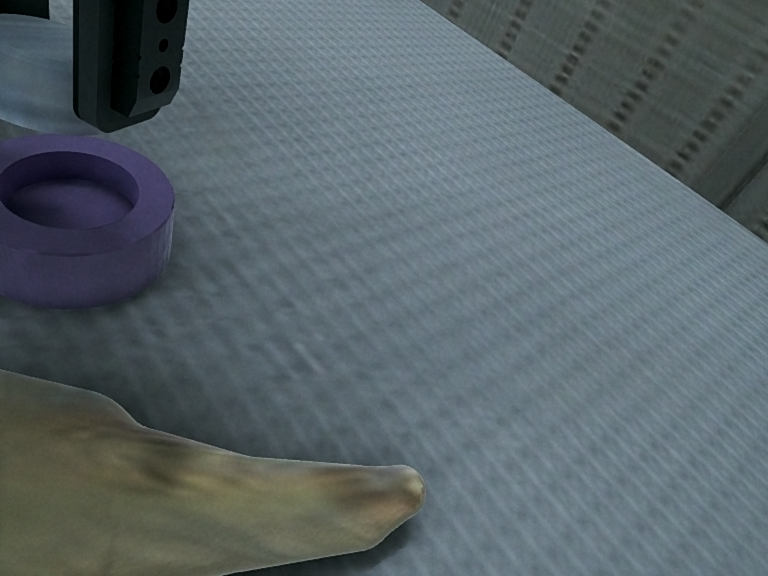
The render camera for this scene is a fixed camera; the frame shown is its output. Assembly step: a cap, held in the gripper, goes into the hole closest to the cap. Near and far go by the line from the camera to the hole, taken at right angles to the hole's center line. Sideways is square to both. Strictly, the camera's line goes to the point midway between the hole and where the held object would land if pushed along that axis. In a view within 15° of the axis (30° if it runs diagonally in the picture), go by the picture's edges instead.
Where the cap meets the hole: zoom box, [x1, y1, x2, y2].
[0, 0, 340, 340]
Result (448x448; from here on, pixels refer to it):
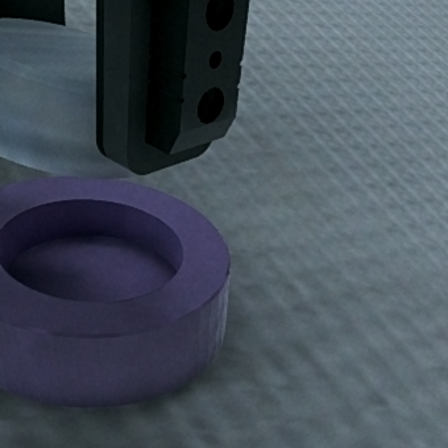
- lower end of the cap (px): (66, 140)
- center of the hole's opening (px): (93, 247)
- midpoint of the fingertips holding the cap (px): (79, 78)
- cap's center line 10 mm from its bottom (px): (70, 88)
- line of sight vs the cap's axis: 67.9 deg
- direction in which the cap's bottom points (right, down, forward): [-0.36, 0.79, 0.49]
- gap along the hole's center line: 24.5 mm
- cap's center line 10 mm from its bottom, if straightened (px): (61, 90)
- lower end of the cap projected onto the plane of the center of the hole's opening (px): (75, 245)
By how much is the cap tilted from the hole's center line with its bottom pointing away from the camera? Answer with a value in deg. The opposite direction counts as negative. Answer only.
-8.7
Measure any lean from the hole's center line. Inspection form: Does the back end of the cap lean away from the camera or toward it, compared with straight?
The back end leans 8.7° away from the camera.
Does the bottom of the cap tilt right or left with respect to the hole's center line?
left
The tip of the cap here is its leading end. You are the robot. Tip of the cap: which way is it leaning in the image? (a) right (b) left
b
